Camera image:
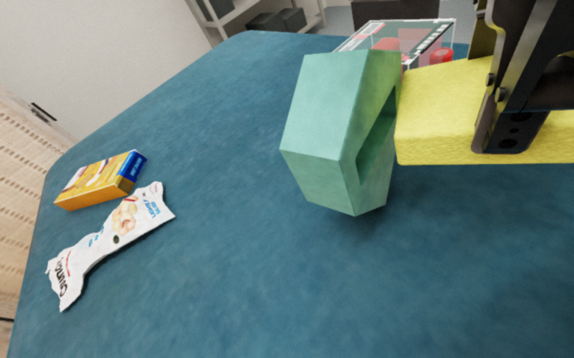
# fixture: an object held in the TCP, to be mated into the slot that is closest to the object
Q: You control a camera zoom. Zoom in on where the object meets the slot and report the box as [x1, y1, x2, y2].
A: [310, 0, 550, 240]
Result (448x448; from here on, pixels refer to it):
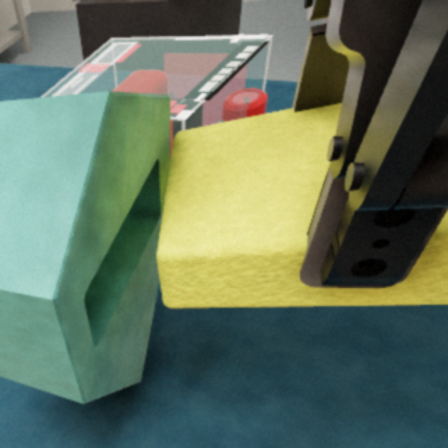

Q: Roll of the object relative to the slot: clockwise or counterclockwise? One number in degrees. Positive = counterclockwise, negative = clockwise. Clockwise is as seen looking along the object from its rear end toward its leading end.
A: 0

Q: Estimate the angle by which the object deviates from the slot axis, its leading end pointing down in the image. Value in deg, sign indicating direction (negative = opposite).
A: +11

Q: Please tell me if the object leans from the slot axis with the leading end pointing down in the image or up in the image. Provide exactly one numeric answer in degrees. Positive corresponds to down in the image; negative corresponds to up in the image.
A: +11

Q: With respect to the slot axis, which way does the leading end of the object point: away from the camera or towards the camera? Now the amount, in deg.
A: Towards, 6°

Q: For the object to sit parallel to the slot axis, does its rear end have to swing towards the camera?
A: Yes

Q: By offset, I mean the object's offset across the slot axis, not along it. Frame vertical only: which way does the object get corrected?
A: Toward the bottom

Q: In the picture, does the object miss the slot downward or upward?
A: It misses upward in the picture.

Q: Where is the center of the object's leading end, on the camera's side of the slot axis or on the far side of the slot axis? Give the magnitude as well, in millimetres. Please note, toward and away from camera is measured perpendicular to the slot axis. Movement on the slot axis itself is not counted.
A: Far side, 13.6 mm

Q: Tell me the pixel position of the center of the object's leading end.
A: x=168, y=215

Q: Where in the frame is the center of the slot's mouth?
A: x=127, y=250

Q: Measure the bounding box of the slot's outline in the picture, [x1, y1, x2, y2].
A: [83, 155, 160, 350]

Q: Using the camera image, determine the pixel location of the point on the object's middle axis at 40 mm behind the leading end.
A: x=305, y=200

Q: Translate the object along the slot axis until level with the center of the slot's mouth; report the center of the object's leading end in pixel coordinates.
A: x=145, y=214
